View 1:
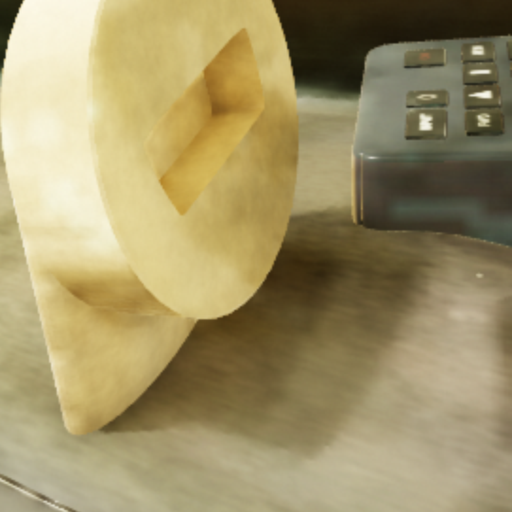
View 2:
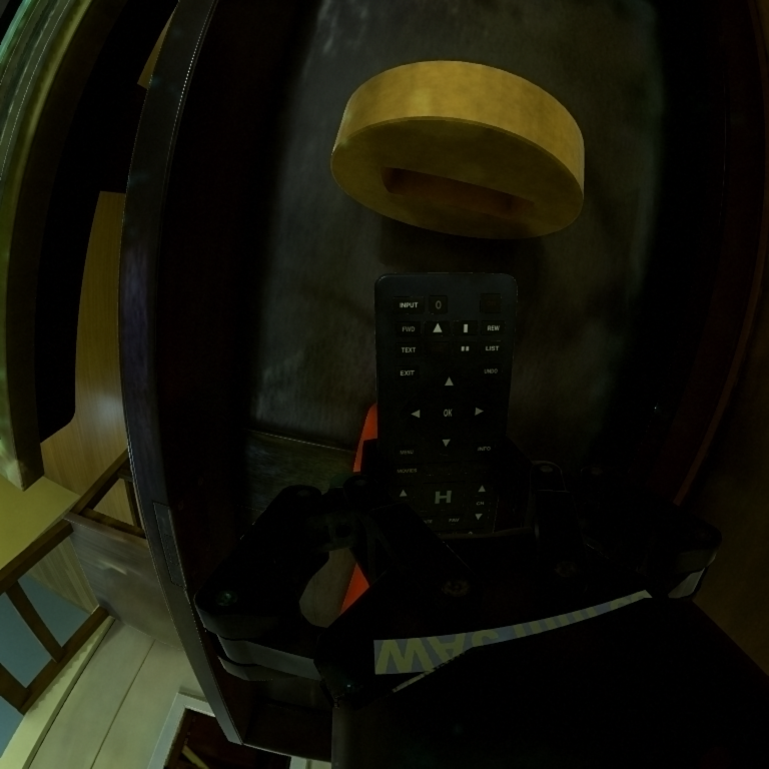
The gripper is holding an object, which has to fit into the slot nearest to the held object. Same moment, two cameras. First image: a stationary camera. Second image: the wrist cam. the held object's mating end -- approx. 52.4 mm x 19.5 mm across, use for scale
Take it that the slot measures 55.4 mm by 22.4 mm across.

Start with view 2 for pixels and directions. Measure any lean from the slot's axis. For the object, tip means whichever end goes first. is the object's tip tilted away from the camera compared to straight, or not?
no

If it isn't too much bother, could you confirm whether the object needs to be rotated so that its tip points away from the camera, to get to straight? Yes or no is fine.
Yes

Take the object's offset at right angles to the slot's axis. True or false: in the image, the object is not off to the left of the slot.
True

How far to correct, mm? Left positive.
0.9 mm

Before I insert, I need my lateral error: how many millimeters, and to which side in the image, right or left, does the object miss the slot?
0.9 mm, right

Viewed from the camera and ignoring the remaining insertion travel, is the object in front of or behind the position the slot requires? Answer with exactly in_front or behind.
behind

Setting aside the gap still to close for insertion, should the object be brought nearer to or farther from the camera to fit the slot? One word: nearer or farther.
nearer

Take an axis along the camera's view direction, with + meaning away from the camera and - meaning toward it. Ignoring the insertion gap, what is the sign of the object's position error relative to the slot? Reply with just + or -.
+

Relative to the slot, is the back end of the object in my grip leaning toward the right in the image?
Yes

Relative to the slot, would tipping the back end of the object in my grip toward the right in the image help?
No

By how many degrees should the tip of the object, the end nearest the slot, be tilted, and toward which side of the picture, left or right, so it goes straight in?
10° to the right
